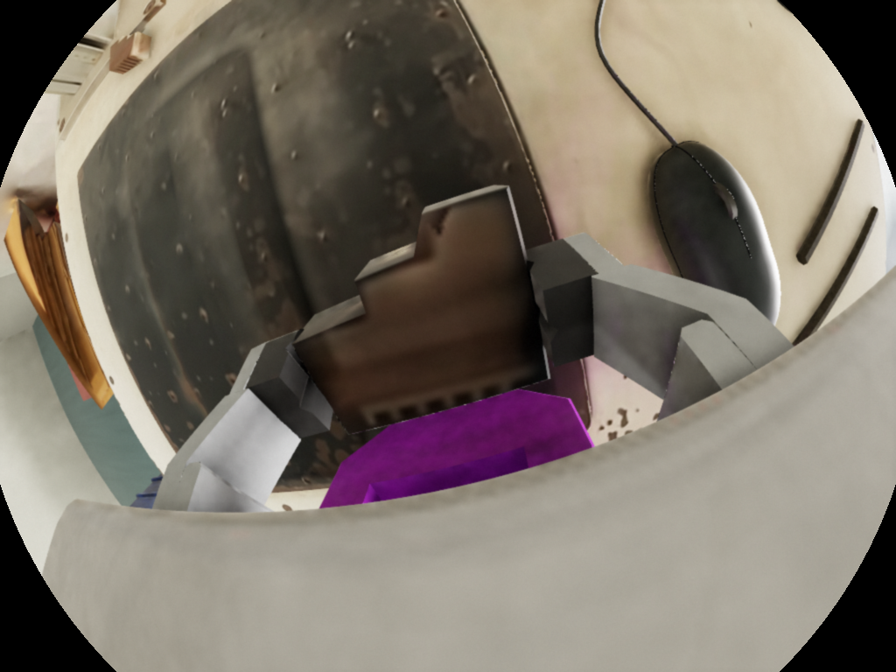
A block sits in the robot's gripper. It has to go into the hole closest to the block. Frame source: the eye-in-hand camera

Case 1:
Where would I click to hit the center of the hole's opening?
(439, 488)

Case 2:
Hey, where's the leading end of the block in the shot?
(443, 391)

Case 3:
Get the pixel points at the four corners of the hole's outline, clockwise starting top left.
(369, 483), (524, 446), (532, 488), (355, 523)

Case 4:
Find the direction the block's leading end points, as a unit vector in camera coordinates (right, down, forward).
[0.32, 0.84, 0.43]

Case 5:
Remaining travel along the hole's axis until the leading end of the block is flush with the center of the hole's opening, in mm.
27.1 mm

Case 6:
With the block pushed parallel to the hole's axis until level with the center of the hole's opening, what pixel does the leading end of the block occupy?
(479, 470)

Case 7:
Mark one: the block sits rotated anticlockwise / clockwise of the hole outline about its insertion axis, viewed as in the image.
anticlockwise

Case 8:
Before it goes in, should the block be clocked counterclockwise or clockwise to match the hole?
clockwise

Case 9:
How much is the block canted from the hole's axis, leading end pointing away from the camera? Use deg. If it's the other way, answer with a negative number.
9

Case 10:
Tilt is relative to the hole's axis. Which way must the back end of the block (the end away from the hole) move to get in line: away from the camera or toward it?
Away from the camera

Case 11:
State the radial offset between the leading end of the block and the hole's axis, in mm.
12.3 mm
